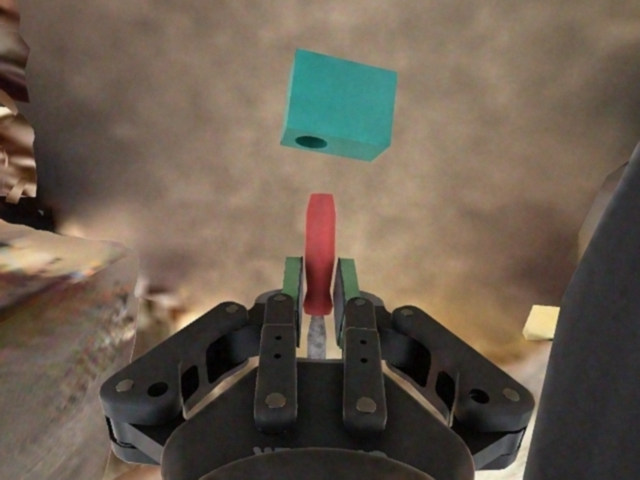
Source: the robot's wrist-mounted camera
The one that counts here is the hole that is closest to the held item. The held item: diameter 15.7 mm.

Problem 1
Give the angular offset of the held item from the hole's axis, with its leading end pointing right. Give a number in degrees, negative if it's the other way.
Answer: -5.0
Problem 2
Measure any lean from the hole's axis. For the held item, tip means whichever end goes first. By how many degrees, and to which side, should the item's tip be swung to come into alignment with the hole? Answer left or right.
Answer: 5.0 degrees, right
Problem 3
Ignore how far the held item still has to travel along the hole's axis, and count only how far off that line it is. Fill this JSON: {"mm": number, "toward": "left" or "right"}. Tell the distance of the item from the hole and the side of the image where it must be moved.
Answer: {"mm": 9, "toward": "left"}
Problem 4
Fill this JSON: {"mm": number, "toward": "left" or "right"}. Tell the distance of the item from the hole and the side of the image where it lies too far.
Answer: {"mm": 9, "toward": "right"}
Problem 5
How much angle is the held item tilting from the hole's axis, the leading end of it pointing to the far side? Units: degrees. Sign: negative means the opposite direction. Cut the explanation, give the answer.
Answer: -7.0
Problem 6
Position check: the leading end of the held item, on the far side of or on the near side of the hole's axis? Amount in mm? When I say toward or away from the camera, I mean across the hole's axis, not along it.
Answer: 6 mm to the far side
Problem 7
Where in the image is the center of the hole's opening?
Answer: (311, 142)
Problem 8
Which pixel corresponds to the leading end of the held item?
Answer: (321, 194)
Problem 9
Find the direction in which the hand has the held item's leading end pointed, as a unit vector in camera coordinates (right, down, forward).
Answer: [0.03, -1.00, -0.01]
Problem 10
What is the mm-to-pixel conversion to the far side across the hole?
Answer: 0.7
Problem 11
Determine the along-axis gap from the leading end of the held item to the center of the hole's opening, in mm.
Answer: 25
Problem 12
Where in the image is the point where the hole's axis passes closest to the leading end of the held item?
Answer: (305, 189)
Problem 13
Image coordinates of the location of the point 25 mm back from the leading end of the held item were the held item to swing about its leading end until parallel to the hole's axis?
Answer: (316, 241)
